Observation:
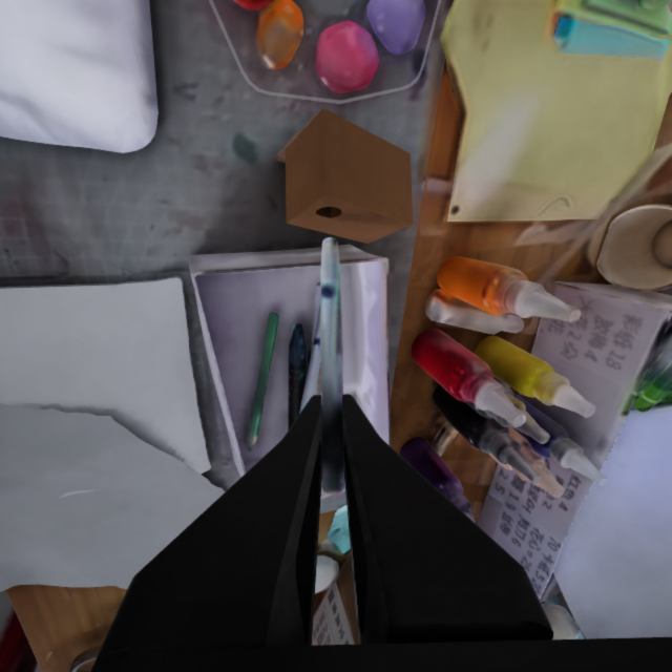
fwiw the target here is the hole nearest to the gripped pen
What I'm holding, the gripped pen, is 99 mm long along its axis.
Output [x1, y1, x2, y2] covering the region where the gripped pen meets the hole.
[270, 200, 410, 340]
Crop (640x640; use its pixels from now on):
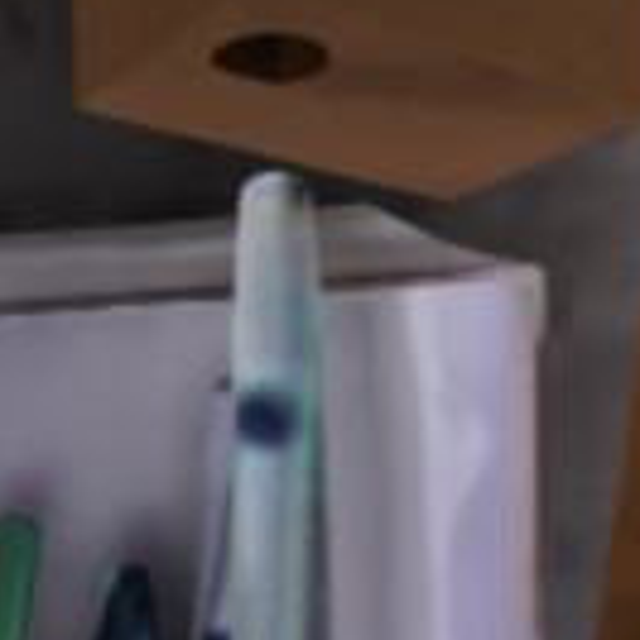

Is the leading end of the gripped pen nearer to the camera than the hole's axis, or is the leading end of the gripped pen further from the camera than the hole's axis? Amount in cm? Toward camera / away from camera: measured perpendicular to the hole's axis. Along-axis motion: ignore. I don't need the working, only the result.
nearer, 0.02 cm

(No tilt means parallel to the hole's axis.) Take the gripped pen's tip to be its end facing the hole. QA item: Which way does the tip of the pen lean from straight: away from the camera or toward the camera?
The tip leans 14.6° away from the camera.

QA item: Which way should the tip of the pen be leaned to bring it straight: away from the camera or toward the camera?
The tip should be leaned 14.6° toward the camera.
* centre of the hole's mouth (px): (270, 60)
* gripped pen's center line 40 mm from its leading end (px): (282, 585)
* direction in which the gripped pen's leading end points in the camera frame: [-0.02, -0.95, 0.31]
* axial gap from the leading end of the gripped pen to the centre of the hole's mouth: 1.20 cm
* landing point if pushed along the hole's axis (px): (271, 59)
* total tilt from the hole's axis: 14.6°
